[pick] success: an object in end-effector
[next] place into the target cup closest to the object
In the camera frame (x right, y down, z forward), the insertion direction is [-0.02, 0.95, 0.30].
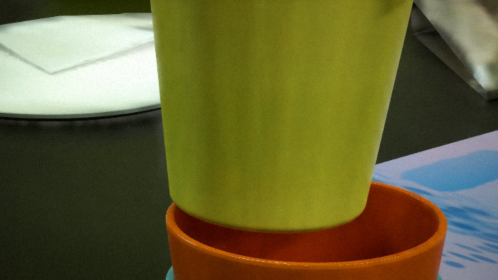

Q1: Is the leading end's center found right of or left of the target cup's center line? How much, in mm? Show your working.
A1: Leading end at [267, 202], target cup at [306, 215]
Gap along the axis ≈ 1.5 mm
Pushed straight in, it lands at [267, 207]
Its miss has a component of 39.7 px left
Scale that way ≈ 3.59 px/mm
Offset = 39.7 / 3.59 = 11.1 mm
So: 11.1 mm left
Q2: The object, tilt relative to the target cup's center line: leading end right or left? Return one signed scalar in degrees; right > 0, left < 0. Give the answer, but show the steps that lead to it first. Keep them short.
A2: Leading end at [267, 202]
50 mm back along its center line: [278, 29]
If it were straight, that would be at [270, 29]
The difference has a component of 7.9 px right
At about 3.66 px/mm, that's 7.9 / 3.66 = 2.2 mm
Its tail end leans asin(2.2 / 50) = 3° that way, so its leading end points left
So: -3
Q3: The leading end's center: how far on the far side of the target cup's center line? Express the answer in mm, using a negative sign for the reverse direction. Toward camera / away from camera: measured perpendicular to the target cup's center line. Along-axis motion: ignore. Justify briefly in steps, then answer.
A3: Leading end at [267, 202], target cup at [306, 215]
Gap along the axis ≈ 1.5 mm
Pushed straight in, it lands at [267, 207]
Its miss has a component of 7.2 px farther from the camera
Scale that way ≈ 1.17 px/mm
Offset = 7.2 / 1.17 = 6.2 mm
So: +6.2
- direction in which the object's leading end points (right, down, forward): [-0.06, 0.95, 0.29]
